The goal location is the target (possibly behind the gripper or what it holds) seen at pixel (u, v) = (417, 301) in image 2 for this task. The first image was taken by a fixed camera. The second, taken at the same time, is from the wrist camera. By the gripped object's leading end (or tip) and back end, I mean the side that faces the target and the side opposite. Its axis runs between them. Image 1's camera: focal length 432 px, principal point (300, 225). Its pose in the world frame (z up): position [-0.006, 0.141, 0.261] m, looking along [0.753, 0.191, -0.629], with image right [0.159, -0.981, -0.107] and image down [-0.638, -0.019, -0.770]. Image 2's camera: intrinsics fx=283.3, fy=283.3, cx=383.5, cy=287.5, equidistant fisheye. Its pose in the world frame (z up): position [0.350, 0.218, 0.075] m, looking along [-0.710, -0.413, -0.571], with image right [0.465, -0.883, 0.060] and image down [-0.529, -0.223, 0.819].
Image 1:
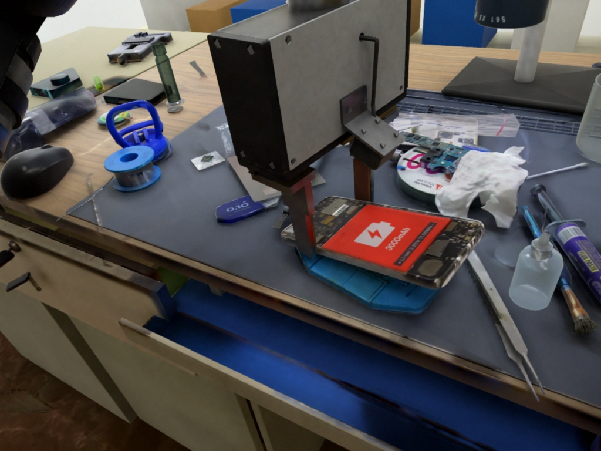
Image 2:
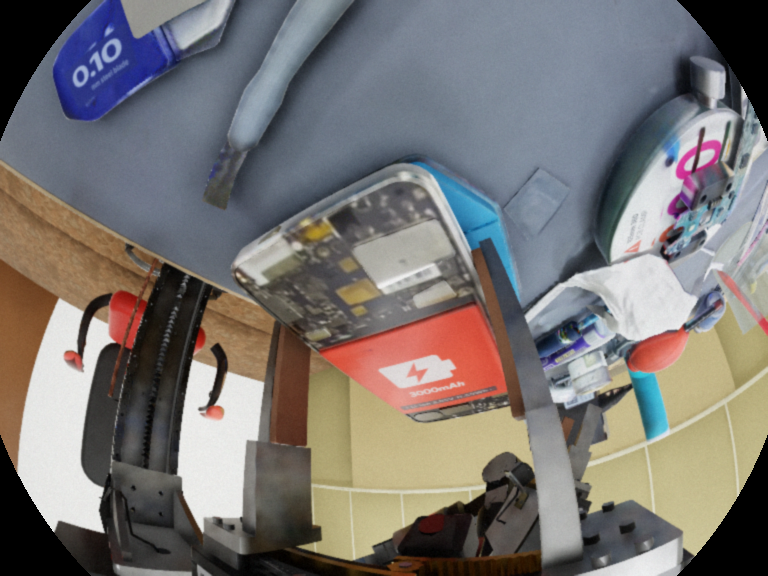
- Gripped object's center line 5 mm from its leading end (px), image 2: (422, 356)
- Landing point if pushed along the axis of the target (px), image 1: (374, 255)
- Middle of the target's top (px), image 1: (371, 252)
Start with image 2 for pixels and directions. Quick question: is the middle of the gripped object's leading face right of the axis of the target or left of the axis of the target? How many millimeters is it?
0.5 mm left
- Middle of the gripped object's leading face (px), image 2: (422, 346)
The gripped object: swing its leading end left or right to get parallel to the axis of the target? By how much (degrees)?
5 deg left
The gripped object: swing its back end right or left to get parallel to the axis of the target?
Right
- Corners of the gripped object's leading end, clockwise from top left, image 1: (279, 243), (330, 200), (488, 231), (440, 293)
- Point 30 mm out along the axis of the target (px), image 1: (371, 225)
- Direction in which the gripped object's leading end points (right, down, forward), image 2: [0.06, -0.71, 0.71]
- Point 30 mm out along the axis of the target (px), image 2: (425, 364)
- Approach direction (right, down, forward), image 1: [0.11, 0.77, 0.63]
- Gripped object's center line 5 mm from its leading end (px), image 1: (372, 232)
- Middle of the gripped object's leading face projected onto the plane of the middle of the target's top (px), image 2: (416, 306)
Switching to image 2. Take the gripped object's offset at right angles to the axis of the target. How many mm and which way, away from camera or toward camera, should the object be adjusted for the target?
4.5 mm toward the camera.
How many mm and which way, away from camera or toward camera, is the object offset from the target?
4.5 mm away from the camera.
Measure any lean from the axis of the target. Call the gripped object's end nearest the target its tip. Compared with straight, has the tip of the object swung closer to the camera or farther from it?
farther
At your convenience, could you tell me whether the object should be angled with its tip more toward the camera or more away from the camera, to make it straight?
Toward
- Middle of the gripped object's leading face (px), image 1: (374, 237)
